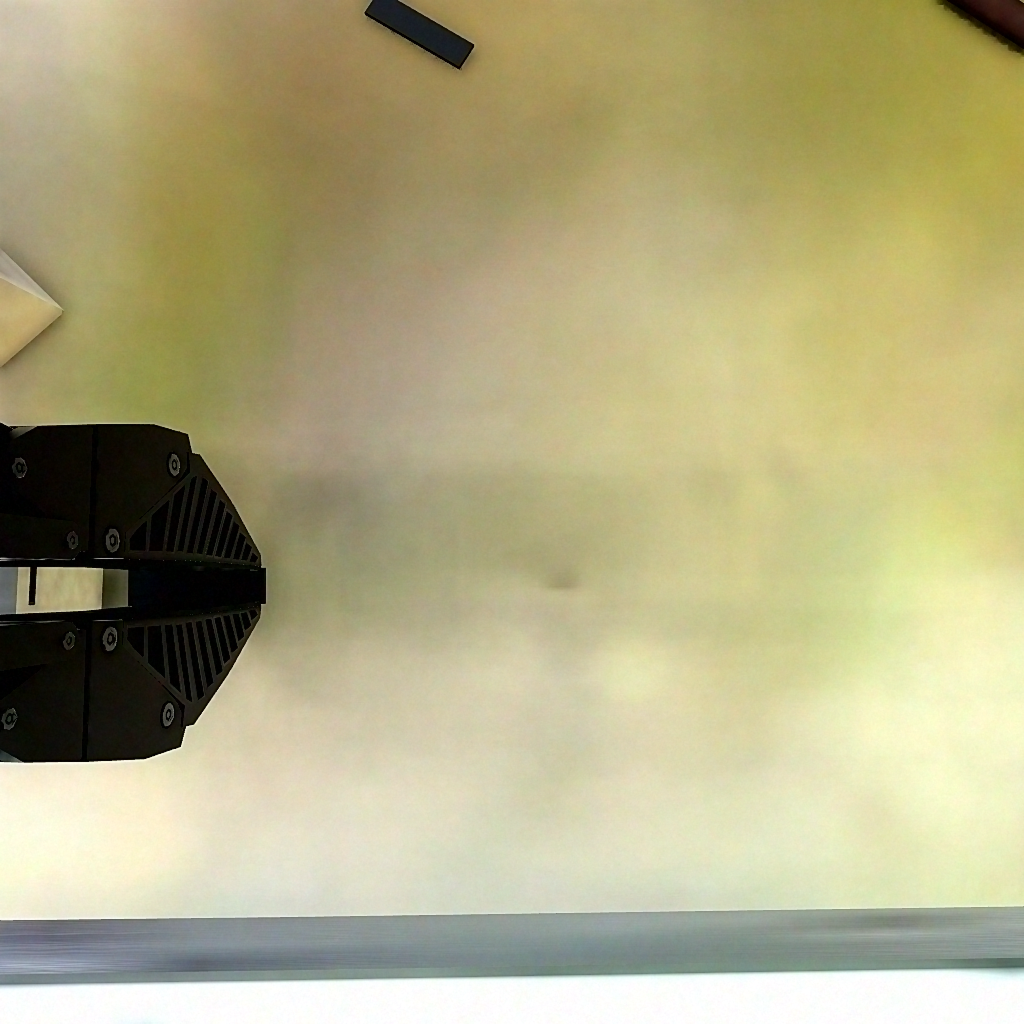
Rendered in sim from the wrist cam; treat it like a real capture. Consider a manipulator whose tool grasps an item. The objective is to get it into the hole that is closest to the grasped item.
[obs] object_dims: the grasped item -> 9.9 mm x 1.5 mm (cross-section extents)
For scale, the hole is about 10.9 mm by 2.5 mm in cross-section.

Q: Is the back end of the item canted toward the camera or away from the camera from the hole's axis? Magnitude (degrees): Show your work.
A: Leading end at [129, 588]
30 mm back along its center line: [236, 586]
If it were straight, that would be at [239, 587]
The difference has a component of 2.0 px toward the camera
At about 1.23 px/mm, that's 2.0 / 1.23 = 1.6 mm
Its back end leans asin(1.6 / 30) = 3° that way, so its leading end points away from the camera
Final answer: toward, 3°
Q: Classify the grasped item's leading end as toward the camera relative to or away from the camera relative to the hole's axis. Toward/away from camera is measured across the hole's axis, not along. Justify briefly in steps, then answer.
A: Leading end at [129, 588], hole at [32, 581]
Gap along the axis ≈ 23.9 mm
Pushed straight in, it lands at [41, 588]
Its miss has a component of 8.5 px away from the camera
Scale that way ≈ 2.23 px/mm
Offset = 8.5 / 2.23 = 3.8 mm
Final answer: away
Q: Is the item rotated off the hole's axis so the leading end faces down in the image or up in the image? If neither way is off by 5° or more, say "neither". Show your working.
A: Leading end at [129, 588]
30 mm back along its center line: [236, 586]
If it were straight, that would be at [239, 587]
The difference has a component of 1.6 px up in the image
At about 3.64 px/mm, that's 1.6 / 3.64 = 0.4 mm
Its back end leans asin(0.4 / 30) = 1° that way, so its leading end points down in the image
Final answer: neither
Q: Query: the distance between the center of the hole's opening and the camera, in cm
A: 23.9 cm
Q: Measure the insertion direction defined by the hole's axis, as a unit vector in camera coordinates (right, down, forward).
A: [-1.00, 0.00, -0.03]
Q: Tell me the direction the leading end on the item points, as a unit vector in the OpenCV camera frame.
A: [-1.00, 0.02, 0.03]
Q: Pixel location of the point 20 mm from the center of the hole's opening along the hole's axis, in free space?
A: [108, 581]
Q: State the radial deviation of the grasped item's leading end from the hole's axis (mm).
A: 4.2 mm
